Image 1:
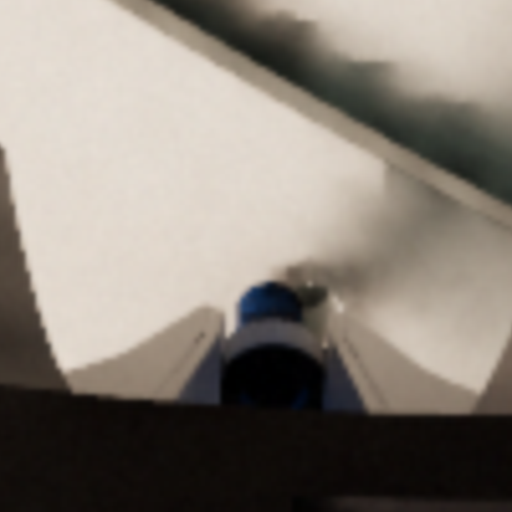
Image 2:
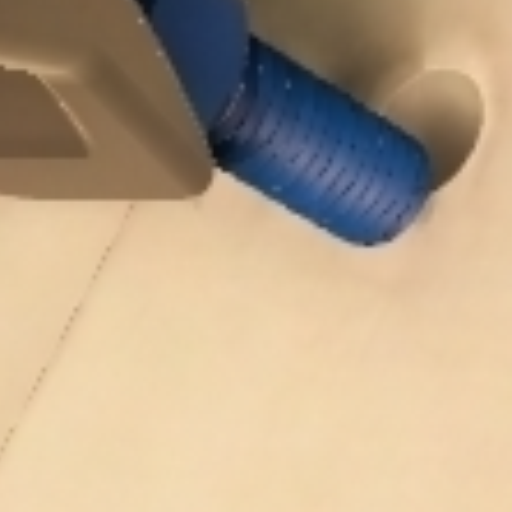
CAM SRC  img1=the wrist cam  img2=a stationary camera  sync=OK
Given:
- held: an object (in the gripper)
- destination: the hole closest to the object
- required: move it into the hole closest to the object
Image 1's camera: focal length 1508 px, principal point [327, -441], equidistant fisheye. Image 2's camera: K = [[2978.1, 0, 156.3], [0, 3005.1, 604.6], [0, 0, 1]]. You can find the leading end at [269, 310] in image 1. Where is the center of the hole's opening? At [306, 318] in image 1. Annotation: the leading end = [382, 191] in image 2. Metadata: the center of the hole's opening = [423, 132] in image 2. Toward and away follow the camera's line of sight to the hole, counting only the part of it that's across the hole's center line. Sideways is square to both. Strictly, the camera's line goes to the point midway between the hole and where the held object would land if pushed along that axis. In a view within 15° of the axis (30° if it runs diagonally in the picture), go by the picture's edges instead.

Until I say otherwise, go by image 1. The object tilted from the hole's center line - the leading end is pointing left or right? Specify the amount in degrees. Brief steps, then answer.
Leading end at [269, 310]
20 mm back along its center line: [272, 370]
If it were straight, that would be at [276, 376]
The difference has a component of 3.4 px left
At about 9.34 px/mm, that's 3.4 / 9.34 = 0.4 mm
Its back end leans asin(0.4 / 20) = 1° that way, so its leading end points right
Final answer: Right, 1 deg
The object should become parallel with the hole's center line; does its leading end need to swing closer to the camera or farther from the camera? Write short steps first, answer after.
If it were straight, the object would be seen about 22° from end-on
It's seen about 20° from end-on
Its back end leans 22 - 20 = 2° closer to the camera, so its leading end points farther from the camera
Final answer: Closer
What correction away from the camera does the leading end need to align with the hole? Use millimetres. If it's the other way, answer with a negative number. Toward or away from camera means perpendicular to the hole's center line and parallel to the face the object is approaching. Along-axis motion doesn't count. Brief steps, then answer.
Image 1: leading end at [269, 310], hole at [306, 318]
Image 2: leading end at [382, 191], hole at [423, 132]
Let g be the gap along the axis, d the offset away from image 1's camera, and s the offset to the right in image 1
s ≈ -4.2 mm
In image 1 it looks -1.6 mm out along the axis: 0.38 g + 0.92 d + 0.03 s = -1.6
In image 2 it looks 0.0 mm out along the axis: 0.72 g - 0.46 d + 0.53 s = 0.0
Solving: g = 1.6 mm, d = -2.3 mm
Final answer: 2.3
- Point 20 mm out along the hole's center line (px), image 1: [317, 384]
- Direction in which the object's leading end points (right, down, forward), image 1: [-0.05, 0.15, 0.99]
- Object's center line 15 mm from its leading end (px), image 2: [227, 97]
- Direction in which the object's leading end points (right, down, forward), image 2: [0.67, 0.28, 0.68]
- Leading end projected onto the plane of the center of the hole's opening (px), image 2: [396, 201]
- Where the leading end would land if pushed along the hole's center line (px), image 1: [269, 305]
